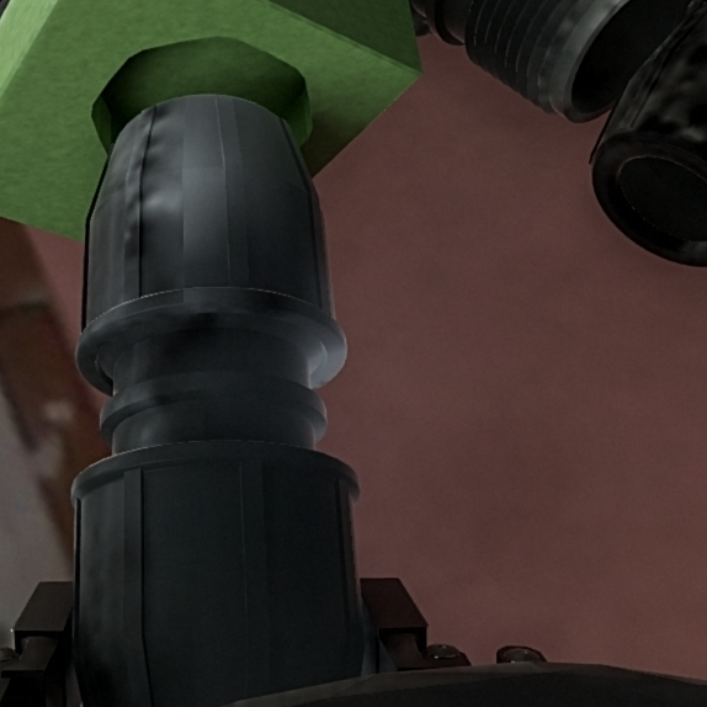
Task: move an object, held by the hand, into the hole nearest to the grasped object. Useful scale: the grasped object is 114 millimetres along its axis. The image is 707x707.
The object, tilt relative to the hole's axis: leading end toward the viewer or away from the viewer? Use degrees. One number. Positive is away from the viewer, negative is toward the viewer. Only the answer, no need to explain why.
-5
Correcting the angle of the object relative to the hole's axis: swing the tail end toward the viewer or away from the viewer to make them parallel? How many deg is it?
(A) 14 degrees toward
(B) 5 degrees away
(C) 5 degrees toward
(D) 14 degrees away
C
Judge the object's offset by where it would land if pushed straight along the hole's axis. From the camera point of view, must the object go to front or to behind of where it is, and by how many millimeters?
To front, 4.2 mm
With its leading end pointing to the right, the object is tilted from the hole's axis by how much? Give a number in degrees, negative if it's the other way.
0
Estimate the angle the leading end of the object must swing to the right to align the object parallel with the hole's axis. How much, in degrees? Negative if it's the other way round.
0
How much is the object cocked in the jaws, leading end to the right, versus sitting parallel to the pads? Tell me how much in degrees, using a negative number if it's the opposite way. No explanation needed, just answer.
-1
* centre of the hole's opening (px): (202, 122)
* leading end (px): (203, 147)
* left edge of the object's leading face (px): (114, 151)
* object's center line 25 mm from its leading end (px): (207, 259)
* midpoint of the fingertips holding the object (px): (219, 642)
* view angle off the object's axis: 54 degrees
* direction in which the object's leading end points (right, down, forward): [-0.01, -0.90, 0.43]
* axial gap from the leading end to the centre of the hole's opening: 2.7 mm
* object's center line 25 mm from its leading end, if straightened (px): (208, 252)
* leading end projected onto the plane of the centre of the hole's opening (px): (203, 137)
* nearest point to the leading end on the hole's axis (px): (203, 132)
